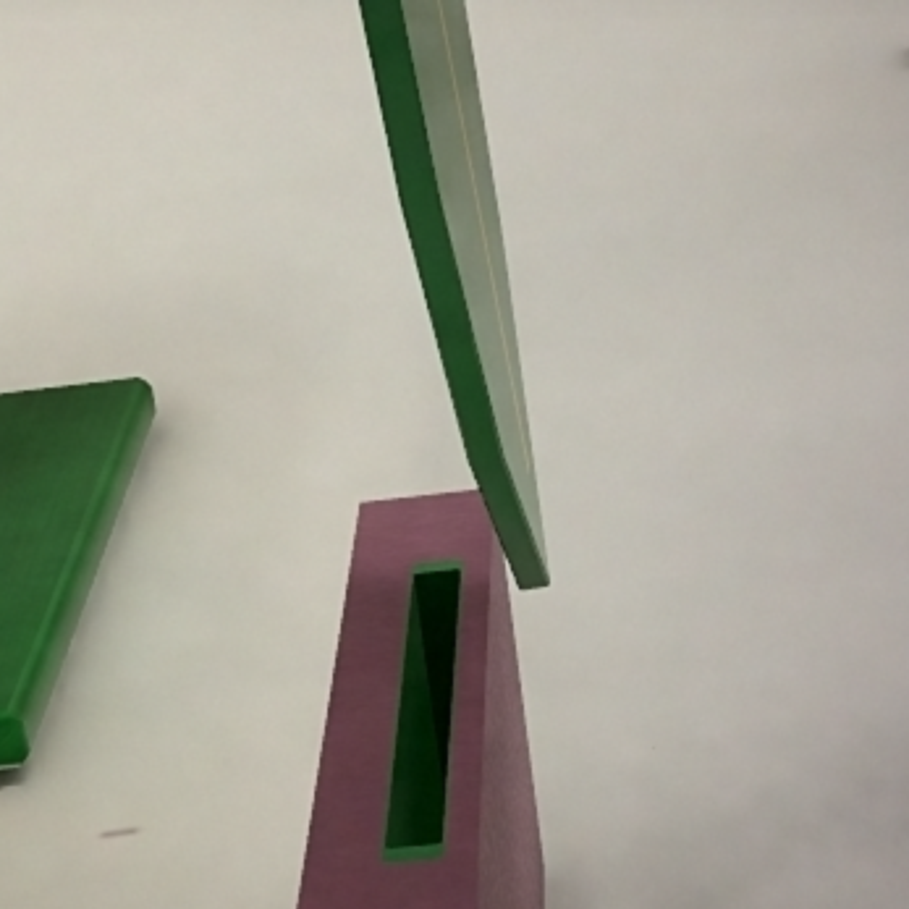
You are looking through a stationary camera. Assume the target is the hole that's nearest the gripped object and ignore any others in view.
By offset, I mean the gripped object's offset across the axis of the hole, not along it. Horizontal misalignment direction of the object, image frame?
right
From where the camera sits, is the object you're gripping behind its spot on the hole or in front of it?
Behind
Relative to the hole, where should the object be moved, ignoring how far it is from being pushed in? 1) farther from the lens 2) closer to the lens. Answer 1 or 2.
2
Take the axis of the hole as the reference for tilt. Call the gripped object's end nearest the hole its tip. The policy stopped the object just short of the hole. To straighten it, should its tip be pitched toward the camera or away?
Its tip should be pitched toward the camera.
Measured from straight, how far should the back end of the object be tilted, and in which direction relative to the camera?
4°, away from the camera
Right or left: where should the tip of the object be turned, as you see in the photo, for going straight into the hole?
left
